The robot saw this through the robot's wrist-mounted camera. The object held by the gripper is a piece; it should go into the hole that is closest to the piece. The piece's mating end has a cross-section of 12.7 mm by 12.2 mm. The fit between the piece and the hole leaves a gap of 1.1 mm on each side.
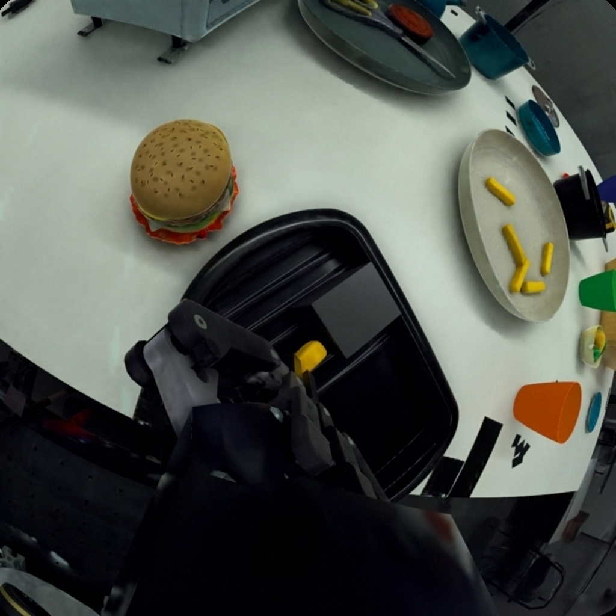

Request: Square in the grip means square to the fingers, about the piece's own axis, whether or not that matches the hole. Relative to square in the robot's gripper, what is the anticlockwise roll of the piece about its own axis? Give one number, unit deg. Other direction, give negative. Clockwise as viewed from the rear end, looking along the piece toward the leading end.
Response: 2
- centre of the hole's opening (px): (328,340)
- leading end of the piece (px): (321,345)
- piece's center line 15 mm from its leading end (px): (303,362)
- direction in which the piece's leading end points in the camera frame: [0.72, -0.63, 0.30]
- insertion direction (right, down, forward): [0.79, -0.56, 0.27]
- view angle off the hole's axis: 75 degrees
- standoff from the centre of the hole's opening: 5.4 mm
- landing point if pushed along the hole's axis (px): (328,340)
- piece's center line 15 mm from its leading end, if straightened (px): (301,360)
